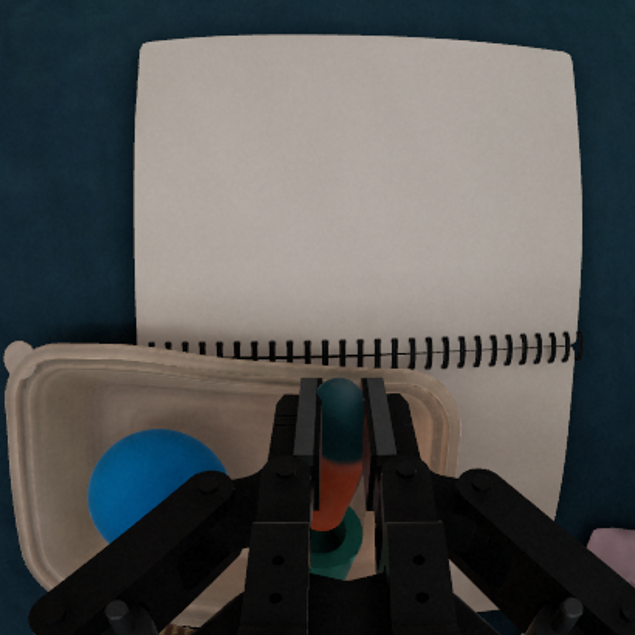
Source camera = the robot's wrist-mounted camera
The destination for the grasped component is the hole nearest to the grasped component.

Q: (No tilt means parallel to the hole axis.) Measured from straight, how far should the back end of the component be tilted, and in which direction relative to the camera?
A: 4°, toward the camera
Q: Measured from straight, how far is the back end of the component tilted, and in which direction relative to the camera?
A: 4°, away from the camera
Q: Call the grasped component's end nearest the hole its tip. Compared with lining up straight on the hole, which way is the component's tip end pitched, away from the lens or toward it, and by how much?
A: Toward the lens, 4°
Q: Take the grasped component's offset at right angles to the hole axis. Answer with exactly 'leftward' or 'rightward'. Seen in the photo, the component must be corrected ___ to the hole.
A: rightward
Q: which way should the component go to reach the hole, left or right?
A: right
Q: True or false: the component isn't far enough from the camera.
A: False
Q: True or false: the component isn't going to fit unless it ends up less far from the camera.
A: True
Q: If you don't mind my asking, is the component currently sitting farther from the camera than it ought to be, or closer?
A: farther
